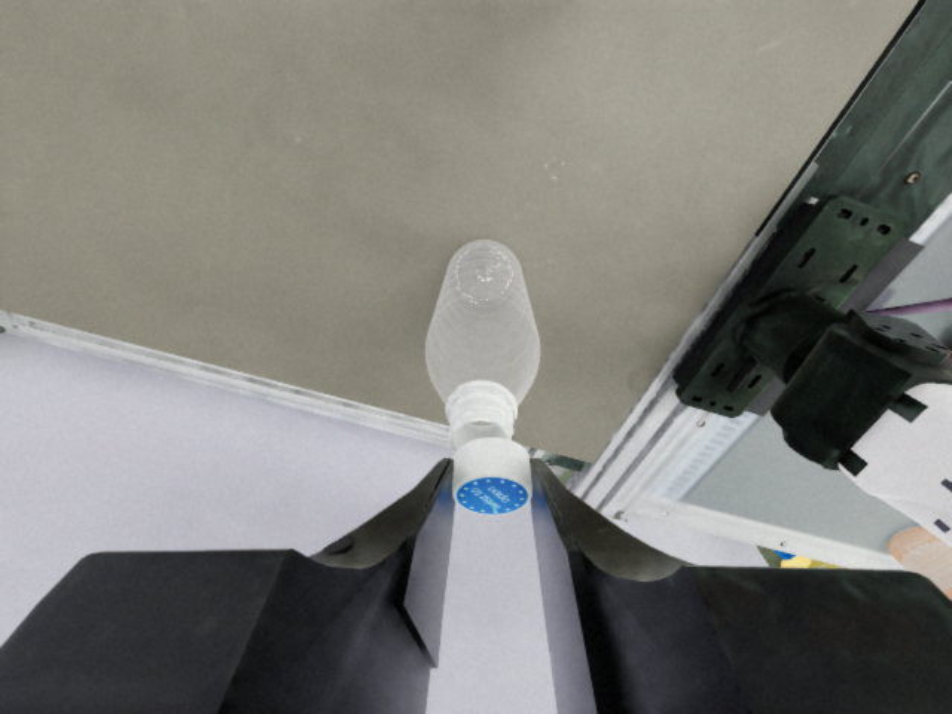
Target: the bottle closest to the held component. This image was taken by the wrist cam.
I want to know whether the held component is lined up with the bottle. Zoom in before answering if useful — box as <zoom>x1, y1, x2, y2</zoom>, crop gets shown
<zoom>410, 360, 580, 530</zoom>
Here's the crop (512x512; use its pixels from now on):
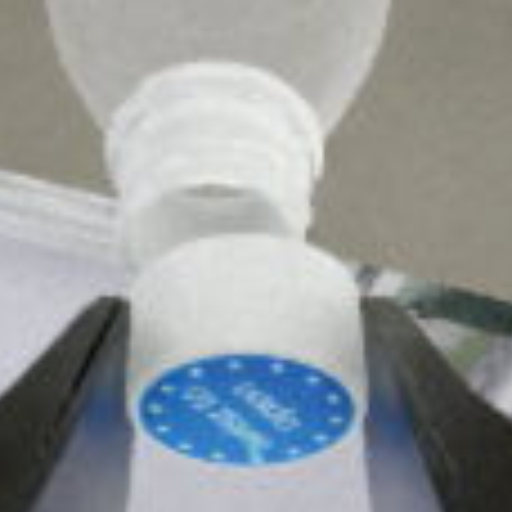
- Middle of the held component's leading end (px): (245, 304)
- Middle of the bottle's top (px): (211, 249)
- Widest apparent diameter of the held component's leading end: 230 px
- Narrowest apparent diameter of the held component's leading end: 133 px
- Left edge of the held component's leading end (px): (130, 302)
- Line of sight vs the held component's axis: 56 degrees
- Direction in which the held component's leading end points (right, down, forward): [0.02, -0.65, 0.76]
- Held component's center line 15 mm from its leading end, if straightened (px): (246, 398)
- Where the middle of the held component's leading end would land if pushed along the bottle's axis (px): (245, 278)
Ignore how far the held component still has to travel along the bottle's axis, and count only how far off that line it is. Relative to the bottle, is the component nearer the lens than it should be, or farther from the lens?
Farther
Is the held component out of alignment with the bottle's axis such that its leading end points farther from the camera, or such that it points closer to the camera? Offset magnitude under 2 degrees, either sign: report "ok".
Closer
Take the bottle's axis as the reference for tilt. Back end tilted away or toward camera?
away
